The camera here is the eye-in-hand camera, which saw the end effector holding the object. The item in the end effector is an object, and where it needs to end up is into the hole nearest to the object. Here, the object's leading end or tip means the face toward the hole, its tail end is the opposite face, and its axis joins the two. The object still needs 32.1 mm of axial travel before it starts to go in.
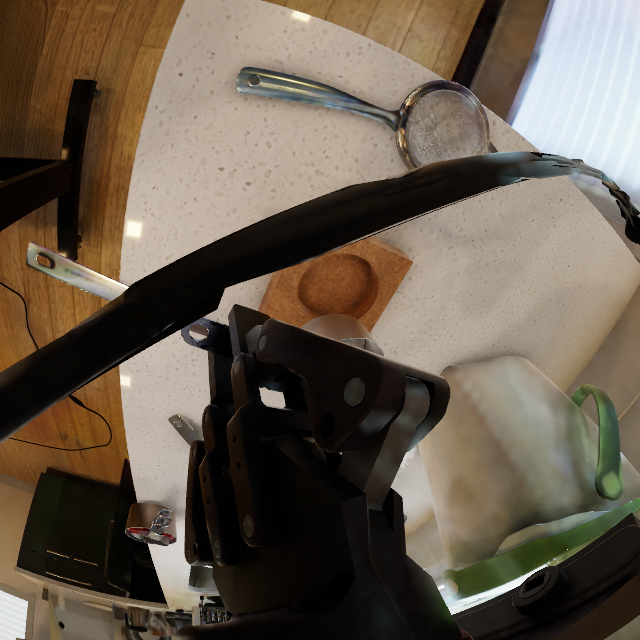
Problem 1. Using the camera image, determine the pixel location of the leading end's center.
(328, 346)
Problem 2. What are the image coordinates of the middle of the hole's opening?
(338, 292)
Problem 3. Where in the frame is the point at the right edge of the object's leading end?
(366, 331)
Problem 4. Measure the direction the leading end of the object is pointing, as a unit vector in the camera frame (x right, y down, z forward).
[-0.23, -0.58, 0.78]
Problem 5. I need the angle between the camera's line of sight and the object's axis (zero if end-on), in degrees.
43°
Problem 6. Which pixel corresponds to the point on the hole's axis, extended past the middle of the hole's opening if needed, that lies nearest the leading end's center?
(350, 318)
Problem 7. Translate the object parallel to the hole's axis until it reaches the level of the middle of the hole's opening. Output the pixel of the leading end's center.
(319, 318)
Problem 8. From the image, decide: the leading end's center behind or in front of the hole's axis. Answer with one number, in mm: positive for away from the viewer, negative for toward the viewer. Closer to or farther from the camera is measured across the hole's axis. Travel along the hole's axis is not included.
14.3
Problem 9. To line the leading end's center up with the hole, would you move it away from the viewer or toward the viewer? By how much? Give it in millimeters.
Toward, 14.3 mm
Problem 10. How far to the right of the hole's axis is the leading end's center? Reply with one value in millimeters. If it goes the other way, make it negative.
-18.7
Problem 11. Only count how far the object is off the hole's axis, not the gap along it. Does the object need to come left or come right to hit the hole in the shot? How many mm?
Right, 18.7 mm
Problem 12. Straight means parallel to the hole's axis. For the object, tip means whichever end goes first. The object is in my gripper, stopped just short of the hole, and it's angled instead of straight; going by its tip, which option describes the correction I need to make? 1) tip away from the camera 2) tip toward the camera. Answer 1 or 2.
1
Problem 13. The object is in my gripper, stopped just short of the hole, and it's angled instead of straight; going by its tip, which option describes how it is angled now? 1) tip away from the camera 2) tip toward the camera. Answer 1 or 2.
2
